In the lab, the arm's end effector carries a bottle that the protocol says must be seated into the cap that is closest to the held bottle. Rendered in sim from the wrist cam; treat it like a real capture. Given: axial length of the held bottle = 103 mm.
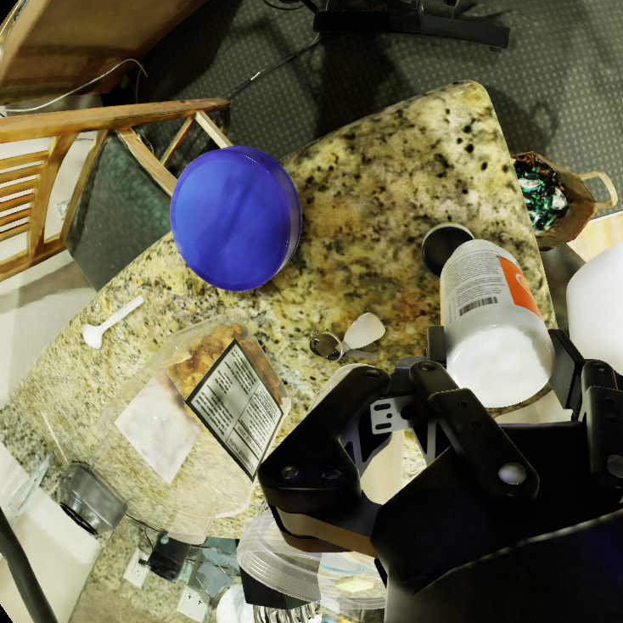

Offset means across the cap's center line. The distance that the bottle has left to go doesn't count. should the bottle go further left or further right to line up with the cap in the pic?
further left

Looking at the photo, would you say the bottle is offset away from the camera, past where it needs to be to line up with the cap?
Yes

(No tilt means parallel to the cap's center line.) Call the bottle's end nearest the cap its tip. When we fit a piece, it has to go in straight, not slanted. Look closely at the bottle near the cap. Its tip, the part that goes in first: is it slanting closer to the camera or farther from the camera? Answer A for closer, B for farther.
A
